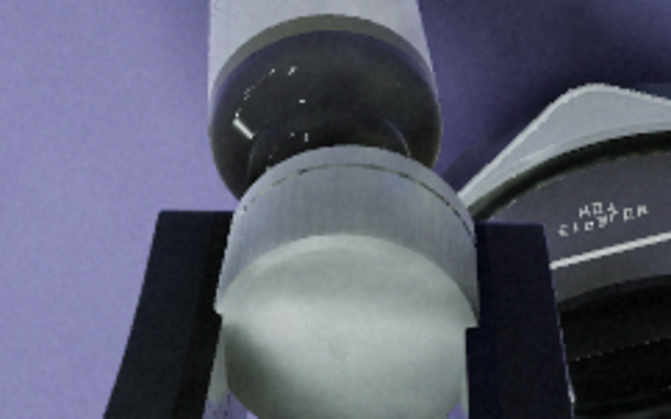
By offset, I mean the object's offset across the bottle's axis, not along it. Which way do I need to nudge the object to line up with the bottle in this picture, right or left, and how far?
Left, 1.2 mm
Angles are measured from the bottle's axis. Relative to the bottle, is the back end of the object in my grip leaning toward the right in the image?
No
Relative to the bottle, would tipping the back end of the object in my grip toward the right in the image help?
Yes
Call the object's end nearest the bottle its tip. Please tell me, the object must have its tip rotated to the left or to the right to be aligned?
To the left.
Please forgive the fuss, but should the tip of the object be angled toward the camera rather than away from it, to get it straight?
Yes
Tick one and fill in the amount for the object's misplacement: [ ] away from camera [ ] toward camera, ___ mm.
Toward camera, 4.3 mm
